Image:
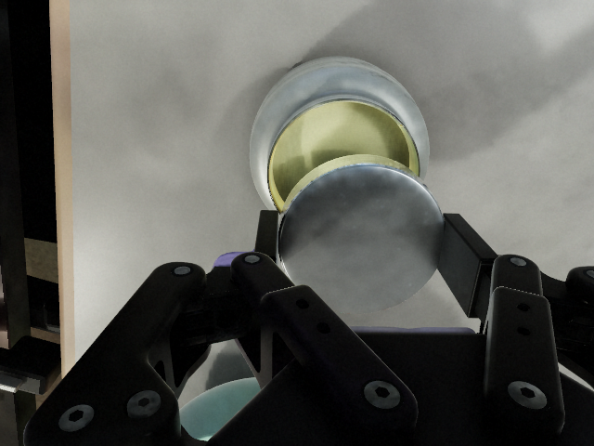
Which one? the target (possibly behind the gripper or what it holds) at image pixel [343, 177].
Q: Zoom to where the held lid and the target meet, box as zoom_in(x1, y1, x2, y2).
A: zoom_in(170, 30, 520, 380)
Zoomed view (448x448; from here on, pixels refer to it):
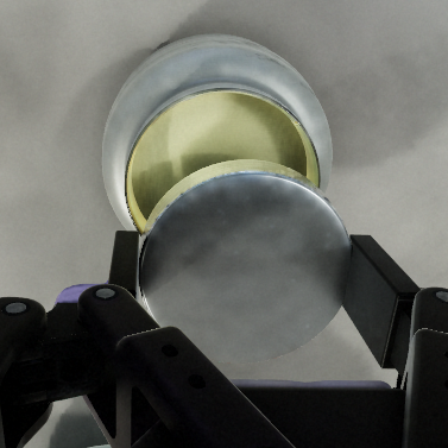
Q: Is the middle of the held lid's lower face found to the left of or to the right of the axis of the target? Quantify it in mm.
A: 0.2 mm right
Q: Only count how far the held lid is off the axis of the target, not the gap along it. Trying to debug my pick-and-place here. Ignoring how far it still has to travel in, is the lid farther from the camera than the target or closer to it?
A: Farther
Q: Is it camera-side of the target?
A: No.
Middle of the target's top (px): [222, 188]
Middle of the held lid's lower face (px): [240, 257]
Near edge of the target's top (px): [197, 91]
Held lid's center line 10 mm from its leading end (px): [244, 271]
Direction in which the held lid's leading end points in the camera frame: [0.00, -0.40, 0.91]
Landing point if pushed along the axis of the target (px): [240, 256]
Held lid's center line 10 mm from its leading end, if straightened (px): [244, 272]
